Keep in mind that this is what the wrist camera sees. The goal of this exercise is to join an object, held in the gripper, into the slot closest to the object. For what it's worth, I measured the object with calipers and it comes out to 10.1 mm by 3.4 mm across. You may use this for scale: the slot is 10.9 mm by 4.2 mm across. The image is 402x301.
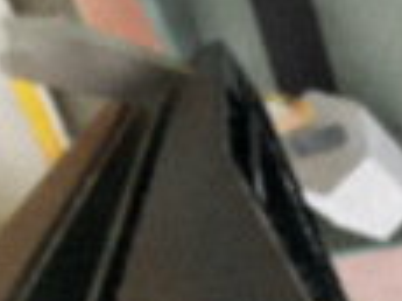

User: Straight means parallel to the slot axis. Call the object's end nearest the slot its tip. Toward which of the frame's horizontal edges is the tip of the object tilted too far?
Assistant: Toward the top edge
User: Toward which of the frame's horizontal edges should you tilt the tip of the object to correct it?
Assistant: Toward the bottom edge
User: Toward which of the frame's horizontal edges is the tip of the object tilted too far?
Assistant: Toward the top edge
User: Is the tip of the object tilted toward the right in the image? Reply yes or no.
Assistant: no
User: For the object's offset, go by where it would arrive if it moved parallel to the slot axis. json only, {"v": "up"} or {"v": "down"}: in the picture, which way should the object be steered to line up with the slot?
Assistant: {"v": "down"}
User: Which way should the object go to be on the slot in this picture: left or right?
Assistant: right
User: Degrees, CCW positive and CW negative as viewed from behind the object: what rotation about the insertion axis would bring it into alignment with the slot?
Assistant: -7°
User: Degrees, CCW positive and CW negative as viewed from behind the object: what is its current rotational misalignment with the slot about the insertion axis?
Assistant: 7°
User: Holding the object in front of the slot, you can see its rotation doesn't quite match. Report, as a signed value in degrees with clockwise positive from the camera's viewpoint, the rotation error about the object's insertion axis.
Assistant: -7 degrees
